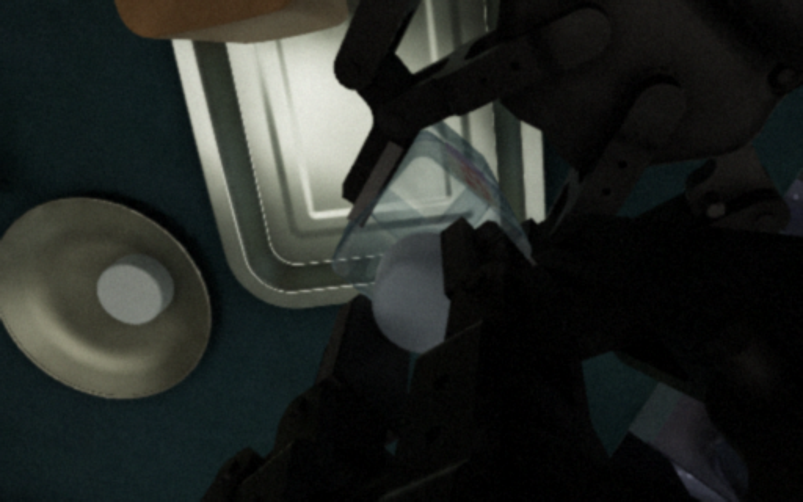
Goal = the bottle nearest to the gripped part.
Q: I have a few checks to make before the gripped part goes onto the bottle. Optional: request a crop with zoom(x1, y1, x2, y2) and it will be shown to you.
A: zoom(310, 180, 530, 400)
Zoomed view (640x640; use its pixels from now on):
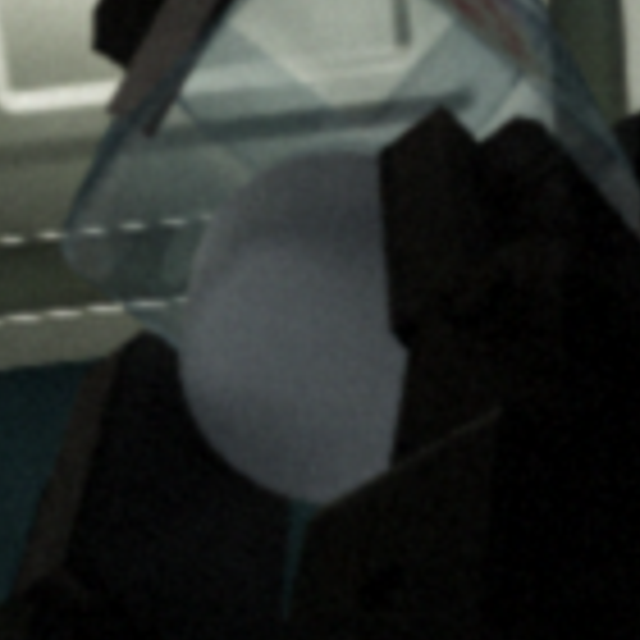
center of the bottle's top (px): (346, 245)
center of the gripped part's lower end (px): (343, 292)
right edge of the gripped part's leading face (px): (498, 293)
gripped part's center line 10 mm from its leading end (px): (342, 341)
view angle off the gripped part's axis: 26.2°
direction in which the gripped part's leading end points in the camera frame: [0.05, -0.39, 0.92]
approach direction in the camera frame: [0.05, -0.34, 0.94]
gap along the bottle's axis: 12.7 mm
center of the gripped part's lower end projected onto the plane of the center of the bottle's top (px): (343, 244)
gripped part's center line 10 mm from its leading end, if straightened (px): (343, 335)
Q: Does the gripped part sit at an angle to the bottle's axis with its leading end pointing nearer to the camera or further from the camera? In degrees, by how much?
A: 3.4° nearer
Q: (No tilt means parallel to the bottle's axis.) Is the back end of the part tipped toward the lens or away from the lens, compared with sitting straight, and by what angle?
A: Away from the lens, 3.4°
